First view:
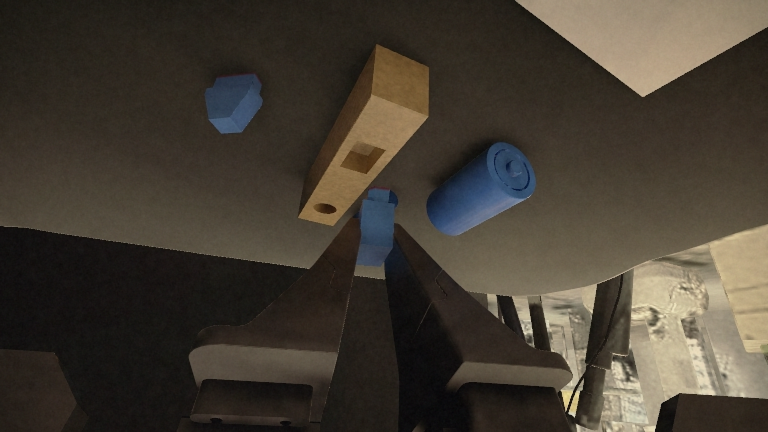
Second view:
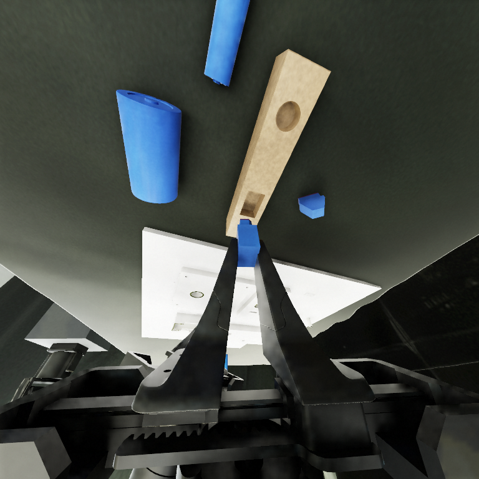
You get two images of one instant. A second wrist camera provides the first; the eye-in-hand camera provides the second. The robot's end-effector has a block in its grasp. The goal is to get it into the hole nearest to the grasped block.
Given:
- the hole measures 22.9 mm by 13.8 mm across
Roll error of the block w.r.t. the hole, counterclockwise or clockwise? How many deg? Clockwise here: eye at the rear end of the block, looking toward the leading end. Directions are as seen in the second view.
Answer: 13° counterclockwise
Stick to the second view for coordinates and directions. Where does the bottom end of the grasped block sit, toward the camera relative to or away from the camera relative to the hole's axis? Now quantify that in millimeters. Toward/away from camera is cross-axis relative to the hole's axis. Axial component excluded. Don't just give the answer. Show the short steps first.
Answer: The second view: leading end at (244, 227), hole at (251, 205)
The first view: leading end at (375, 197), hole at (361, 158)
Let g be the gap along the axis, d the offset away from the second view's camera, and s the offset to the right in the second view
s ≈ -8.0 mm
In the second view it looks 14.7 mm out along the axis: 0.53 g + 0.84 d + 0.05 s = 14.7
In the first view it looks 15.3 mm out along the axis: 0.82 g - 0.56 d + 0.08 s = 15.3
Solving: g = 22.2 mm, d = 4.0 mm
Answer: 4.0 mm away
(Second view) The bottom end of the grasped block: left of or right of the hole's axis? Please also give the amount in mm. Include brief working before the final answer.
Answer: Leading end at (244, 227), hole at (251, 205)
Gap along the axis ≈ 22.0 mm
Pushed straight in, it lands at (242, 210)
Its miss has a component of 9.8 px left
Scale that way ≈ 1.23 px/mm
Offset = 9.8 / 1.23 = 8.0 mm
Answer: 8.0 mm left
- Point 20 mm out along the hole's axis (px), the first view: (357, 196)
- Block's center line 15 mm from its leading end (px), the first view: (373, 229)
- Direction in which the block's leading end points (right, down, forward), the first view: [0.05, -0.87, 0.48]
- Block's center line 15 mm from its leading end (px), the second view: (246, 243)
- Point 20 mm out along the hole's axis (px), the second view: (254, 220)
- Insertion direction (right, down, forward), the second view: [-0.04, -0.69, 0.72]
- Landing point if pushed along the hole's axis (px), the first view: (379, 154)
